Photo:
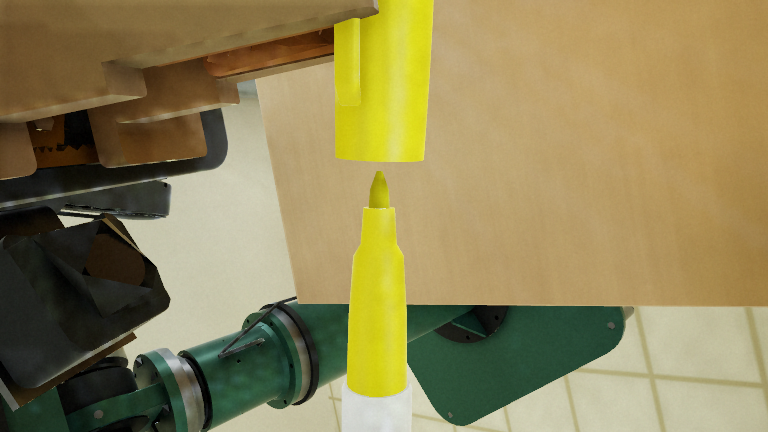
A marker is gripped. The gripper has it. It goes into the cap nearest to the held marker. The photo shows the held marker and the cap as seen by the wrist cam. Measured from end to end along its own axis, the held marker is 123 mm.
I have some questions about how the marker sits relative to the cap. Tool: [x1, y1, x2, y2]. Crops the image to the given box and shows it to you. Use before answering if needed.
[280, 130, 470, 320]
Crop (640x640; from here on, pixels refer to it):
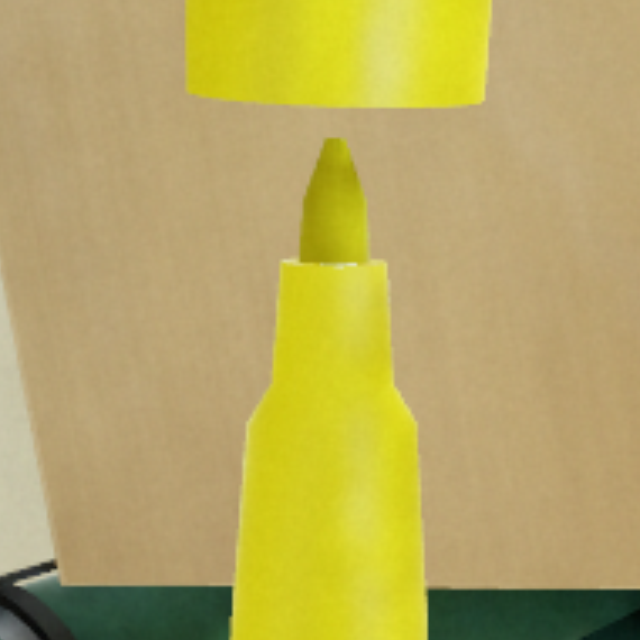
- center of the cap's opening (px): (335, 94)
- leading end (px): (335, 138)
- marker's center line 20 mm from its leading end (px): (330, 542)
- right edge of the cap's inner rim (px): (465, 99)
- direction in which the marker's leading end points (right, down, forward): [0.01, -0.99, -0.10]
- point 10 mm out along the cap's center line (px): (328, 315)
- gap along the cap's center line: 2.5 mm
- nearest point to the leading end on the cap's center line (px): (333, 151)
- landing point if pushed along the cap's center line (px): (336, 85)
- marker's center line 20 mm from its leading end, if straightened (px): (323, 530)
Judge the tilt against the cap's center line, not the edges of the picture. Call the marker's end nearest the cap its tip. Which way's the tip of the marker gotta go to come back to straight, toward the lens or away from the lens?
Toward
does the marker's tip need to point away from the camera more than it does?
no
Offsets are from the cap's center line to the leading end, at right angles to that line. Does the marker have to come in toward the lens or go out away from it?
in
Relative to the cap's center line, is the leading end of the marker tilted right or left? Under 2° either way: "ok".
ok
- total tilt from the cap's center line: 5°
